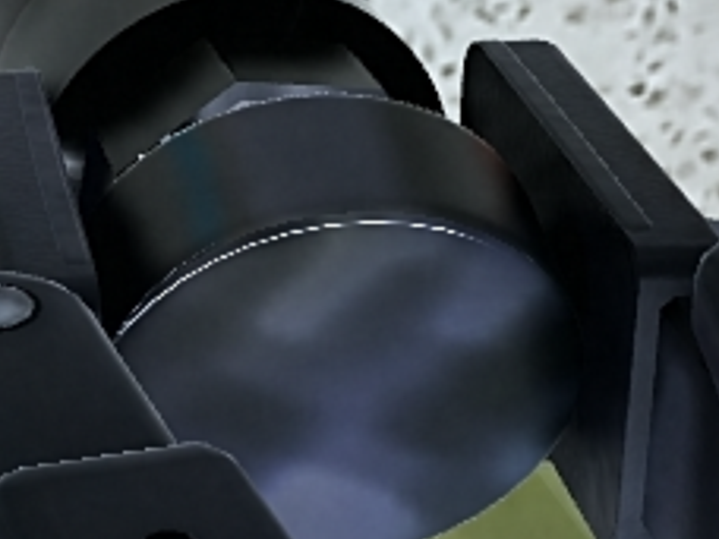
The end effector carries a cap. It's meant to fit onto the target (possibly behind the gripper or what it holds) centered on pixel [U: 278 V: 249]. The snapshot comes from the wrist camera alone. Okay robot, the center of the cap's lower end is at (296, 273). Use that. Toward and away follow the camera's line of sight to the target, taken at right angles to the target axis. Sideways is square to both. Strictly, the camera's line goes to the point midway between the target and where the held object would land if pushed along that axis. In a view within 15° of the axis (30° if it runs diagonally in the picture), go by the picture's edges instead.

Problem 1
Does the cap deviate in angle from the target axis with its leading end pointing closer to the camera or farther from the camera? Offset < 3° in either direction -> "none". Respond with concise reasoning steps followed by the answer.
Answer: Leading end at (296, 273)
10 mm back along its center line: (327, 376)
If it were straight, that would be at (342, 345)
The difference has a component of 21.6 px farther from the camera
At about 12.99 px/mm, that's 21.6 / 12.99 = 1.7 mm
Its back end leans asin(1.7 / 10) = 10° that way, so its leading end points closer to the camera
Answer: Closer
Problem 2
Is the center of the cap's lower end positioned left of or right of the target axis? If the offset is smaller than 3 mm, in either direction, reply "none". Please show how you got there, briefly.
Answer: Leading end at (296, 273), target at (278, 249)
Gap along the axis ≈ 3.9 mm
Pushed straight on, it lands at (279, 246)
Its miss has a component of 2.0 px right
Scale that way ≈ 14.23 px/mm
Offset = 2.0 / 14.23 = 0.1 mm
Answer: none
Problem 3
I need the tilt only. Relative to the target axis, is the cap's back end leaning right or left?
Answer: Left
